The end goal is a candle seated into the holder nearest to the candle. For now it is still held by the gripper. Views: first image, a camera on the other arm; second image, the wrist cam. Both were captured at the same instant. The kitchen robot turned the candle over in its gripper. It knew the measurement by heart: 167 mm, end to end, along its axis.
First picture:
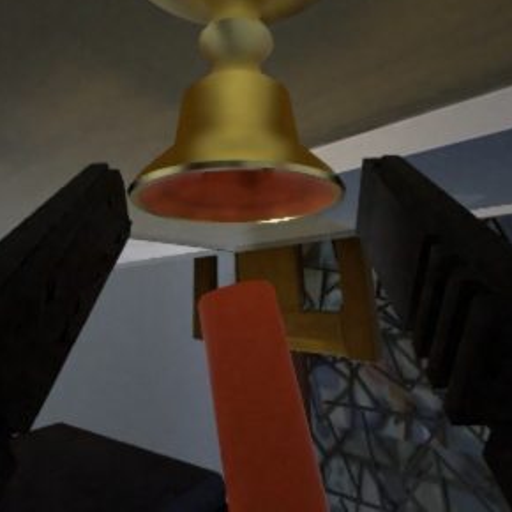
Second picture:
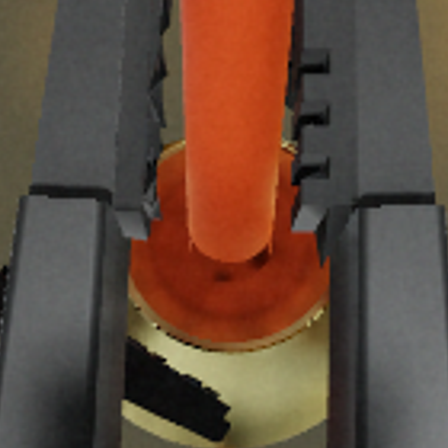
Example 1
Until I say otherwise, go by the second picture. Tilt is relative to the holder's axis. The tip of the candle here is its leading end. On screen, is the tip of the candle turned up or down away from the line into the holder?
down

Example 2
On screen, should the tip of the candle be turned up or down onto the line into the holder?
up

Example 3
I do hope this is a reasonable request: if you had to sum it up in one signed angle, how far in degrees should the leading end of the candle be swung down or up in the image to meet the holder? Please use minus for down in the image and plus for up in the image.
+14°
